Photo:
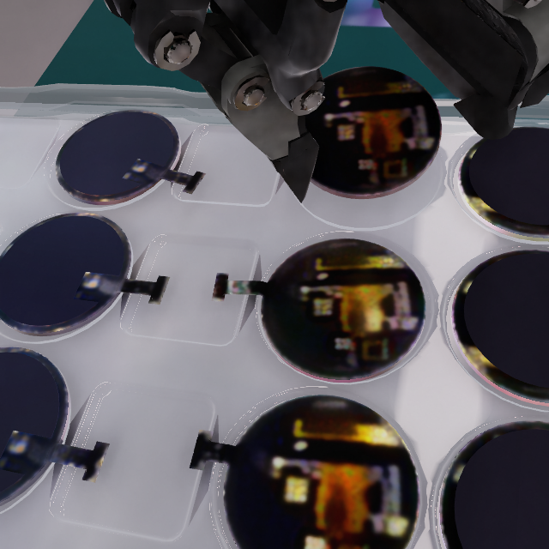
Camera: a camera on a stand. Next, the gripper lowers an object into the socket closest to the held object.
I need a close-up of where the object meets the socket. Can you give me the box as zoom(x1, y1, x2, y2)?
zoom(210, 70, 490, 350)
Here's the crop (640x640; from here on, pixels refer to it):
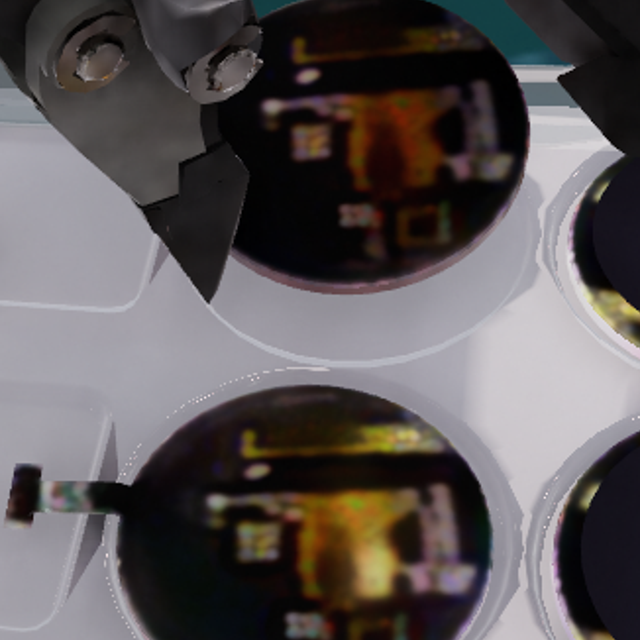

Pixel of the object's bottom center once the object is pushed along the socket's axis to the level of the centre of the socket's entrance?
(351, 223)

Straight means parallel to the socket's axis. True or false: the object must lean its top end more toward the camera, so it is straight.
False

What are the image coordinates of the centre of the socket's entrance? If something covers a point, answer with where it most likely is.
(354, 224)

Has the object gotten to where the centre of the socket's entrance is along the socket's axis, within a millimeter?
No

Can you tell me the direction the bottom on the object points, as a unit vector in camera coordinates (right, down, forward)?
[0.15, 0.36, 0.92]

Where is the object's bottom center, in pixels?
(351, 144)
